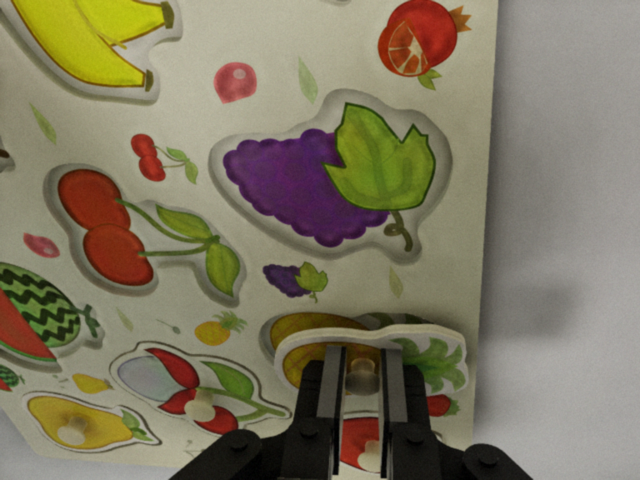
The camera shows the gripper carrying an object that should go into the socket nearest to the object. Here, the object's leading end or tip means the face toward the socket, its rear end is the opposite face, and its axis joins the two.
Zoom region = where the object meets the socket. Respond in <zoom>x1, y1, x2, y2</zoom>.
<zoom>200, 90, 590, 480</zoom>
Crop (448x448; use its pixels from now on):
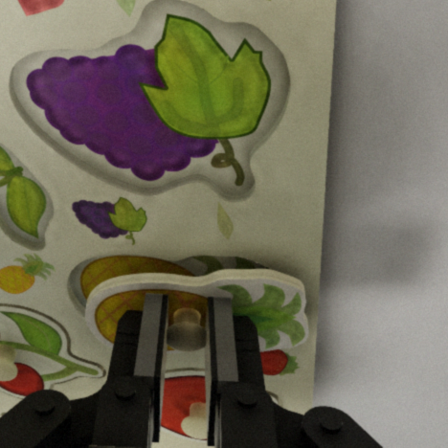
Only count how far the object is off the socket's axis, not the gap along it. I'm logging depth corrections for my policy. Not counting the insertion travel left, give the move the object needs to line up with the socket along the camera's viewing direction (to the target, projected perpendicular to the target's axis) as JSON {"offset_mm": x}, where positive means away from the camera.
{"offset_mm": 3.2}
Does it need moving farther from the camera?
Yes.
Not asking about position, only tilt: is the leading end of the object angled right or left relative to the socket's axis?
Left
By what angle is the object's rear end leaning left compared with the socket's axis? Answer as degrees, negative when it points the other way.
-4.1
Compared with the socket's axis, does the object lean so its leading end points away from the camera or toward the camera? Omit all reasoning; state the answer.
Toward
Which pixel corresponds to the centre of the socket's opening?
[172, 296]
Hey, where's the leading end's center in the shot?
[195, 311]
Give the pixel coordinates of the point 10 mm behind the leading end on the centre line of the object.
[194, 339]
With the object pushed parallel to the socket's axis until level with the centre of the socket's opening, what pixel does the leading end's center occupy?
[197, 293]
